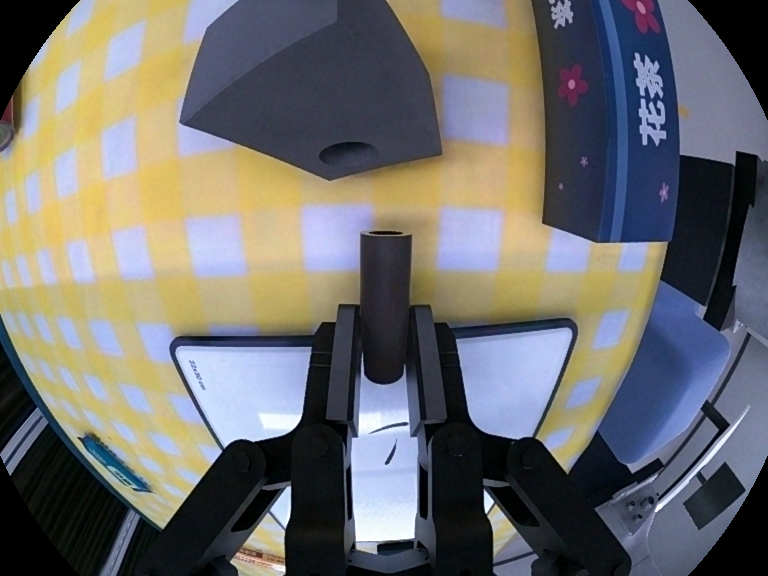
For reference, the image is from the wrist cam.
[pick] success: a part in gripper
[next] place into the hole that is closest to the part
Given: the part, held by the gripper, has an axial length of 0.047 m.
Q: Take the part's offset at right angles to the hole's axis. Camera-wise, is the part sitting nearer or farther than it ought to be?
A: farther
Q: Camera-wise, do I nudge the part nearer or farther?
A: nearer
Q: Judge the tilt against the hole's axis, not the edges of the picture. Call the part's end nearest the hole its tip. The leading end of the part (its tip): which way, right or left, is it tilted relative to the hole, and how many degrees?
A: Right, 4°
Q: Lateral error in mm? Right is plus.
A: 9 mm
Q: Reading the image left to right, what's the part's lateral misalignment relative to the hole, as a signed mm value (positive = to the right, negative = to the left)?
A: +9 mm
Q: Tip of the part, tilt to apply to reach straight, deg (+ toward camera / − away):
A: -14°
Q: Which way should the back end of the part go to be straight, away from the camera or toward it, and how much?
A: Toward the camera, 14 degrees.
